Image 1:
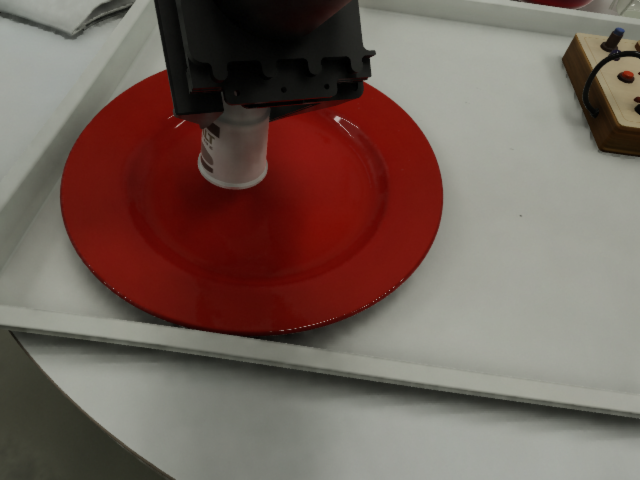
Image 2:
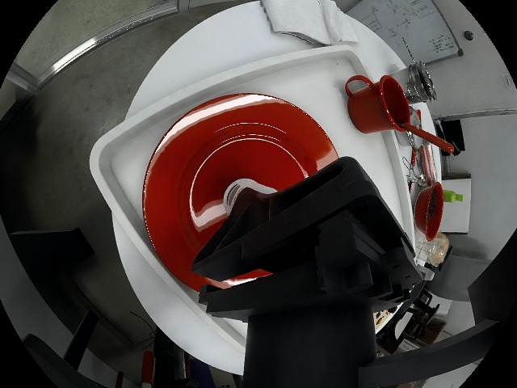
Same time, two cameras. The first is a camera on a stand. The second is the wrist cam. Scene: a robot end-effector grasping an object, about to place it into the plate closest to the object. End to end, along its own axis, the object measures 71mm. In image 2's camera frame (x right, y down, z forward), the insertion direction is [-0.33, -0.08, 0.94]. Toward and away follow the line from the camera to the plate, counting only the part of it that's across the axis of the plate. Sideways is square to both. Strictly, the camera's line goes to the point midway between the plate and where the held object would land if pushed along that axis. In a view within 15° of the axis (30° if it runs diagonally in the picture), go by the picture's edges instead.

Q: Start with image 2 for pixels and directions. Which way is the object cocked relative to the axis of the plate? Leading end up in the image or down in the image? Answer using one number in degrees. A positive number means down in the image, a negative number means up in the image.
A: -1

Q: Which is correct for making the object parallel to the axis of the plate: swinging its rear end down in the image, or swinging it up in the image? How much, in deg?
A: 1° up

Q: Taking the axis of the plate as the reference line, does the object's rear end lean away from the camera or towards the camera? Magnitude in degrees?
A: 7° away

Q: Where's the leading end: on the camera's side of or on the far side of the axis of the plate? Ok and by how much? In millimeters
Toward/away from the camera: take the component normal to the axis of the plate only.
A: 21.1 mm to the camera's side

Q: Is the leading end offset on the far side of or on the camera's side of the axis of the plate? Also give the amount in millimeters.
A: 21.1 mm to the camera's side

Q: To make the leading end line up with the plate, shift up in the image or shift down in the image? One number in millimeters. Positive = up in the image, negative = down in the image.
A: -2.9
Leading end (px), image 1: (233, 165)
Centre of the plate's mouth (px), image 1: (264, 169)
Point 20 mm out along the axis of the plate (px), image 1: (264, 147)
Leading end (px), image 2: (244, 200)
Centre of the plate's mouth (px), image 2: (257, 209)
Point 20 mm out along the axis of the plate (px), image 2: (263, 212)
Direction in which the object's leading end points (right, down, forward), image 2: [-0.42, -0.15, 0.89]
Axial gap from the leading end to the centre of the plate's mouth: 8.8 mm
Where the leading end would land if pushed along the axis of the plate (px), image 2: (242, 199)
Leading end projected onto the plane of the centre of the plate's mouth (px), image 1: (234, 174)
